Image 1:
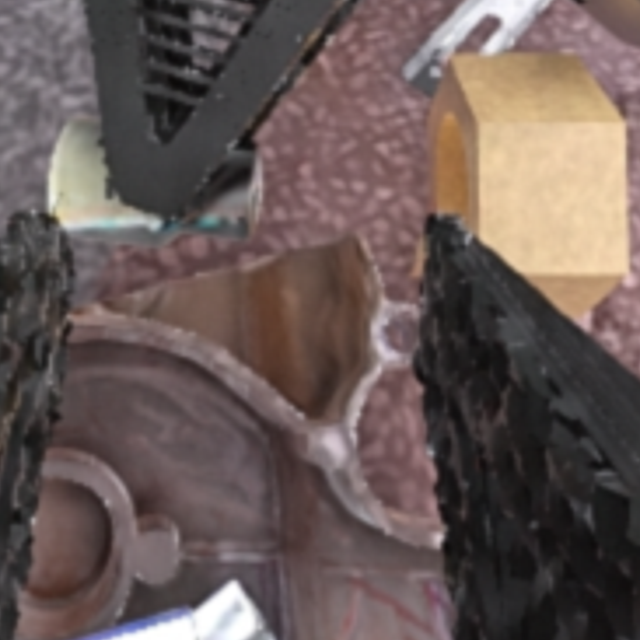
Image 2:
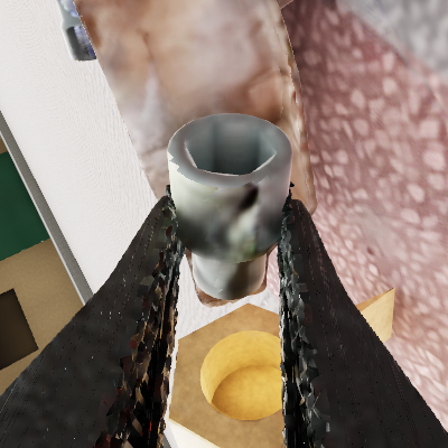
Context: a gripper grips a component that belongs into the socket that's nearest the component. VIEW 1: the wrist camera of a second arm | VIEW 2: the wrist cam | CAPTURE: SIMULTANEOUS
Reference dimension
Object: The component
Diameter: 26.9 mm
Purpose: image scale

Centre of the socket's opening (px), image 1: (450, 185)
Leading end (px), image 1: (255, 196)
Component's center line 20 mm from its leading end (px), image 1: (166, 186)
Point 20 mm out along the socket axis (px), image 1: (358, 185)
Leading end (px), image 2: (228, 271)
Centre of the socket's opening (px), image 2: (248, 371)
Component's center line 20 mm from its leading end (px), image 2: (229, 219)
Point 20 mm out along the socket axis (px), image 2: (240, 331)
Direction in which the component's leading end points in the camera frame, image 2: [0.01, 0.77, 0.64]
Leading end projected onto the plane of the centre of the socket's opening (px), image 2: (247, 365)
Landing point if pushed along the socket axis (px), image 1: (451, 196)
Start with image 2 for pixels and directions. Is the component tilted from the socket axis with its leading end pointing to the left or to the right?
Left
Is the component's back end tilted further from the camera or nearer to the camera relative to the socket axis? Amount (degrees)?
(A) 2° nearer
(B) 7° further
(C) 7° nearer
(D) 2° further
C
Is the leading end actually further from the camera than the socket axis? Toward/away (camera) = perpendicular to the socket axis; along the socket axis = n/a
Yes
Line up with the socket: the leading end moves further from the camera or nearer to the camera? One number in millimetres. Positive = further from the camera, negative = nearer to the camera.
-2.3
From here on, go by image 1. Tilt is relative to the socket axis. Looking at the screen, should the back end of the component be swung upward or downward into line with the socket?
downward
